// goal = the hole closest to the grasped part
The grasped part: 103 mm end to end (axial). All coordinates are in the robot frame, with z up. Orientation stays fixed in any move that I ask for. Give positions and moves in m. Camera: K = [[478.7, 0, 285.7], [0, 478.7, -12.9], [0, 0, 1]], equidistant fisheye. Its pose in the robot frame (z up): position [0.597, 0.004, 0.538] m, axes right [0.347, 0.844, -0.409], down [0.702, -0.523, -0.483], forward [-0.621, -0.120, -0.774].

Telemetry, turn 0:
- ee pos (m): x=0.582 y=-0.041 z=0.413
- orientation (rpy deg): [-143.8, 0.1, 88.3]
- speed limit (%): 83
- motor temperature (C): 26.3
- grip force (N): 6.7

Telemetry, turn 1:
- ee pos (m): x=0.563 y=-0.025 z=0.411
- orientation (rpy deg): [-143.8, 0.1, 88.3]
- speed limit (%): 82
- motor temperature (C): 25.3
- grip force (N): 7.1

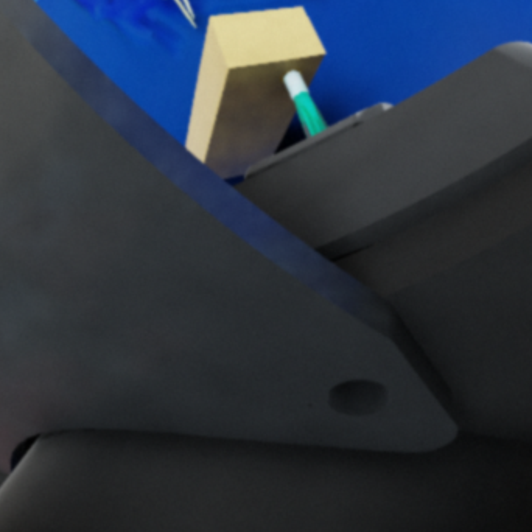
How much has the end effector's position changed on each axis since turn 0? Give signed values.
x=-0.019 y=0.016 z=-0.002
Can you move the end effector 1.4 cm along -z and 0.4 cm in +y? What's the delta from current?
x=0.000 y=0.004 z=-0.014
